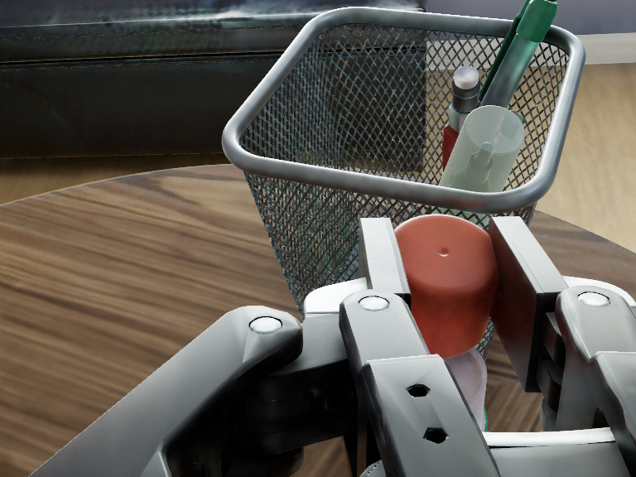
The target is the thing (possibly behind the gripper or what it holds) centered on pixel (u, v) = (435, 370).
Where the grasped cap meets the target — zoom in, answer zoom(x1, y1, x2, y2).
zoom(320, 170, 600, 450)
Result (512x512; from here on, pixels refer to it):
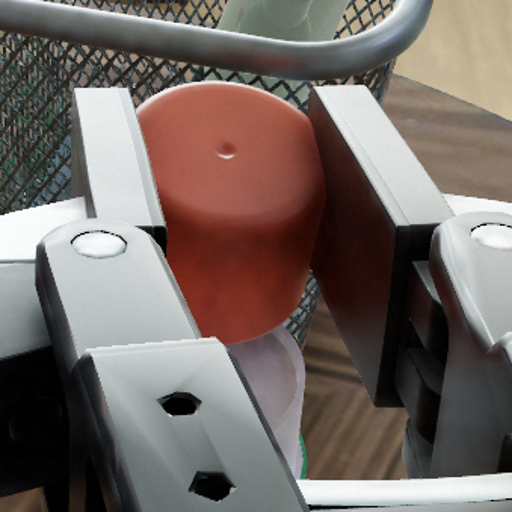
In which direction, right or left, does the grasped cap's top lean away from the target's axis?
Right
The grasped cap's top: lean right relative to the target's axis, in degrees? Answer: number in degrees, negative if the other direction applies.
6
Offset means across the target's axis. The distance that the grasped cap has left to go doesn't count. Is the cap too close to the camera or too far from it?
Too far
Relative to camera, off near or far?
Far
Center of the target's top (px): [211, 367]
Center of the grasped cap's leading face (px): [204, 263]
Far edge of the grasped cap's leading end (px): [207, 189]
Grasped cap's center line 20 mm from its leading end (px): [224, 158]
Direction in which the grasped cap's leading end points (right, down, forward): [-0.01, 0.70, 0.71]
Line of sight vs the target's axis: 36°
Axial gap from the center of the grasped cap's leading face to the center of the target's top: 5.2 mm
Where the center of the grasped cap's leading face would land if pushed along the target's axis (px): [203, 288]
